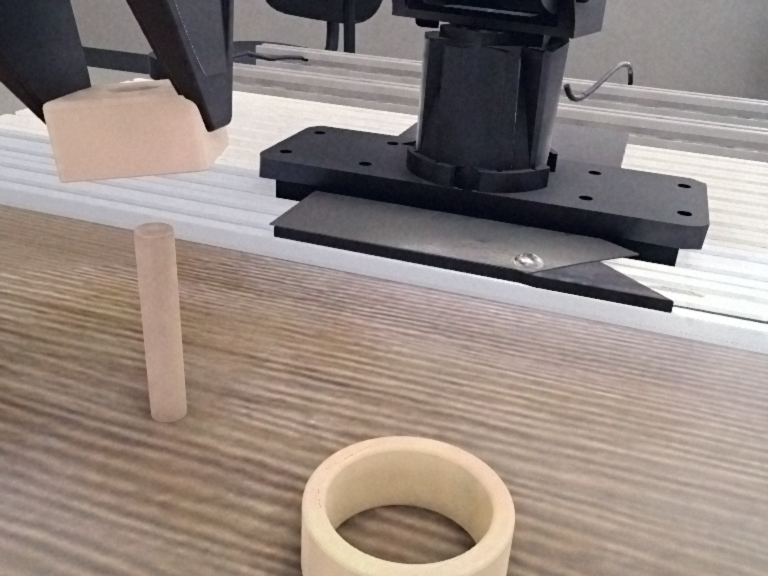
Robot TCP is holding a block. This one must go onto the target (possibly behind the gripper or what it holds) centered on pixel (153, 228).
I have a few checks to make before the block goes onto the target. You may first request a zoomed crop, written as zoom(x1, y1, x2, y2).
zoom(0, 30, 270, 300)
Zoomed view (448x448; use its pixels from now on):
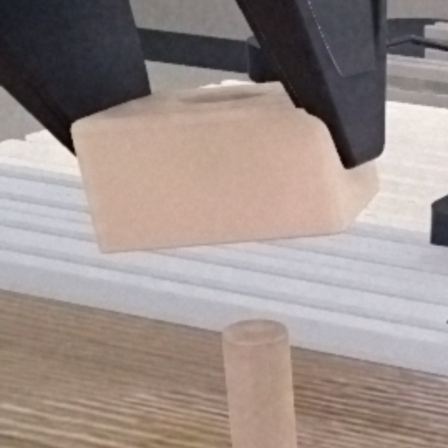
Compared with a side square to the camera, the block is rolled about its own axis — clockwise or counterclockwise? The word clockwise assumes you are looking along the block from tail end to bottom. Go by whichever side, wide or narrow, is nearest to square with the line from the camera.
clockwise
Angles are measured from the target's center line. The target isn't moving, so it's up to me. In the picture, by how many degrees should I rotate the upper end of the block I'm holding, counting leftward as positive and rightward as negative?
-6°
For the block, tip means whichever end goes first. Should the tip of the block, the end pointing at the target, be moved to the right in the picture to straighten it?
No
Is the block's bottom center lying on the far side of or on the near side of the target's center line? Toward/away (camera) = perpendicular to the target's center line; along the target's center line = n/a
far side
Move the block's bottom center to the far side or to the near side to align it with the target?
near side
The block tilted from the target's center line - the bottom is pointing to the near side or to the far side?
near side
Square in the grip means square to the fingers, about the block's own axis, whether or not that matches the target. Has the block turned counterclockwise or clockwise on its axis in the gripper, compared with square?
counterclockwise
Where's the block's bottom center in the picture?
[250, 219]
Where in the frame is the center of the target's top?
[255, 329]
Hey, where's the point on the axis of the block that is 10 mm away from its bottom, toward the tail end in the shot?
[235, 142]
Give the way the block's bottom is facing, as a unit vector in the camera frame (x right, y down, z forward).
[0.08, 0.93, 0.37]
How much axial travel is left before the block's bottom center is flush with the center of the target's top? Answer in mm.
14.7 mm
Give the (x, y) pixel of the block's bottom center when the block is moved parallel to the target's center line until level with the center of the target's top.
[258, 324]
